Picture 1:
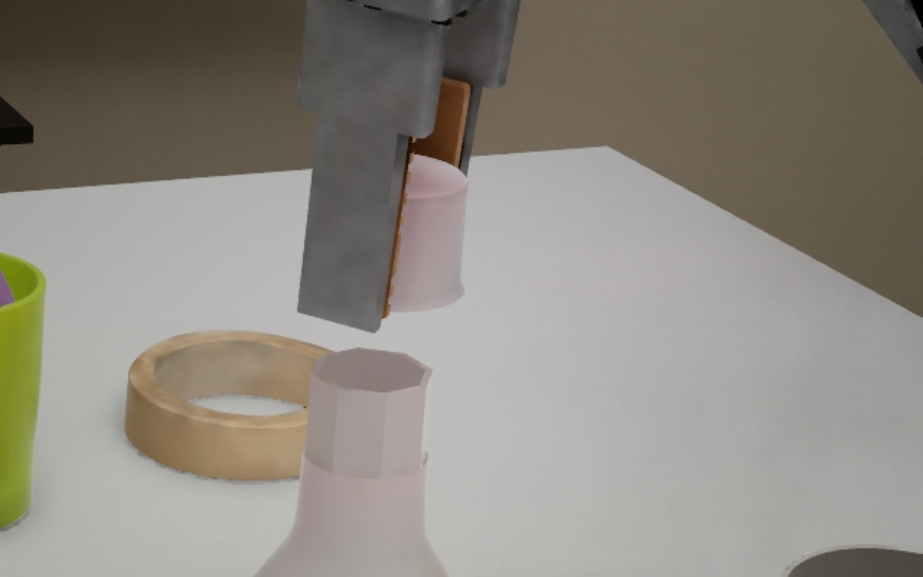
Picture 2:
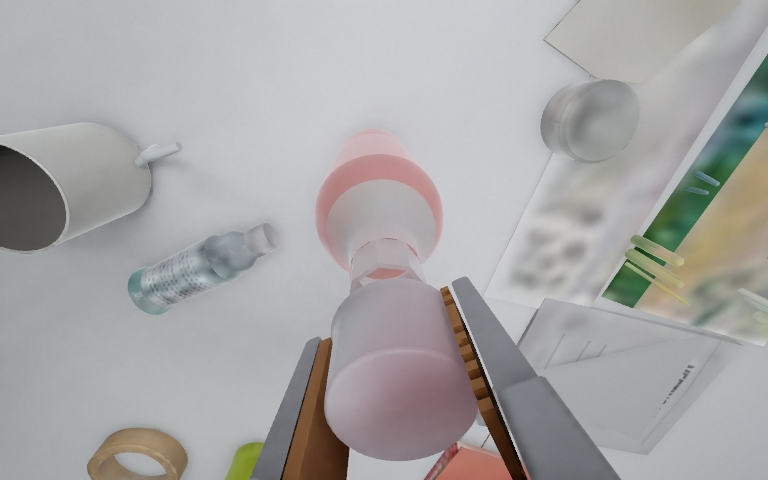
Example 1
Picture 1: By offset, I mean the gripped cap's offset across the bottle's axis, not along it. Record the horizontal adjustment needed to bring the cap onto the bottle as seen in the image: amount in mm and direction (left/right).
0.9 mm left
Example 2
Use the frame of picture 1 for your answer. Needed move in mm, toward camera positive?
-1.8 mm
